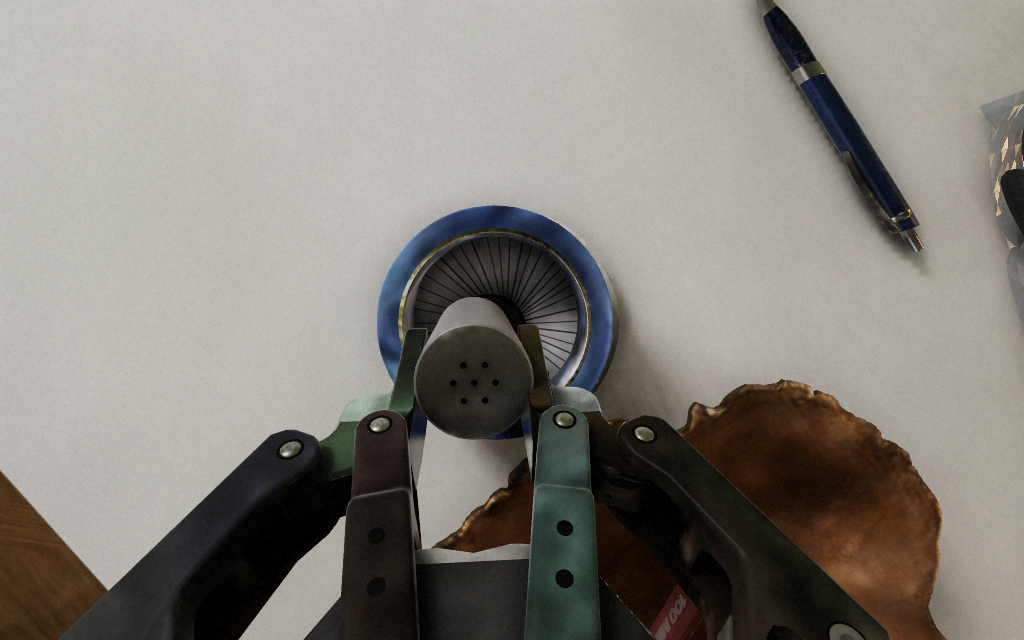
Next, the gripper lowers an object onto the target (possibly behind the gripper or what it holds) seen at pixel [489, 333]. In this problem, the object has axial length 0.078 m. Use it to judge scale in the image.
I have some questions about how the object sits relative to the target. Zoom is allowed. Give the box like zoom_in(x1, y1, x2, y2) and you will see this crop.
zoom_in(380, 270, 540, 430)
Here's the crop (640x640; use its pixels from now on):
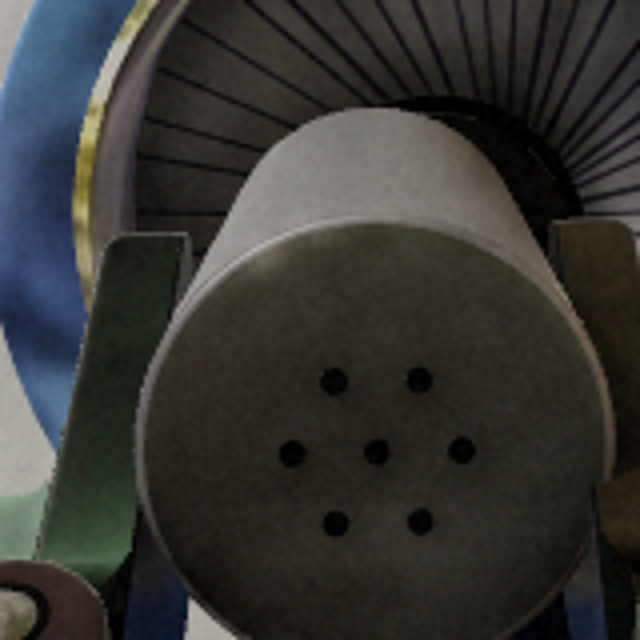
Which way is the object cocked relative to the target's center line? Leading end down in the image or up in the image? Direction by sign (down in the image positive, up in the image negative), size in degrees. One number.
-2.0
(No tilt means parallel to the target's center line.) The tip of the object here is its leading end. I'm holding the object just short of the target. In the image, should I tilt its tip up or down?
Down
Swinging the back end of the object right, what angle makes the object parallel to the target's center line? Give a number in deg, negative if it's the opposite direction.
-3.1
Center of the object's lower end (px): [375, 254]
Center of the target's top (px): [437, 252]
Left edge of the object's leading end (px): [227, 256]
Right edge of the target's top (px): [575, 251]
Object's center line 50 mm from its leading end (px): [376, 357]
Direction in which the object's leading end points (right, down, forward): [-0.08, -0.14, 0.99]
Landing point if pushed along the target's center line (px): [376, 251]
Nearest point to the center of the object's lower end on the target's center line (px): [436, 254]
